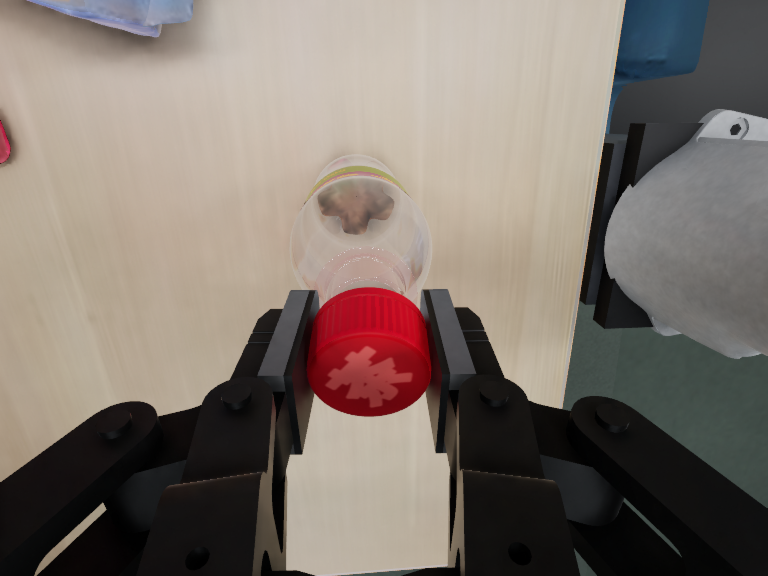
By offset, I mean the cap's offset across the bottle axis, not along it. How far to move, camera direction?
0.7 mm away from the camera.
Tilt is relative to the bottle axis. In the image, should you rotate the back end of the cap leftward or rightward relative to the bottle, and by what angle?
Rightward, 4°
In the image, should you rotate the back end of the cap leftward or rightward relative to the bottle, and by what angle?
Rightward, 4°
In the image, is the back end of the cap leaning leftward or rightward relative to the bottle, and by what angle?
Leftward, 4°
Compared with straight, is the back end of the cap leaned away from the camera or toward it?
Away from the camera
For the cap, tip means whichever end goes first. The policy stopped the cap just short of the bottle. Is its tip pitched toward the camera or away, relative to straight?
Its tip is pitched toward the camera.
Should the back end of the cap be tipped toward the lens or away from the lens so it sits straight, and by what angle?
Toward the lens, 14°
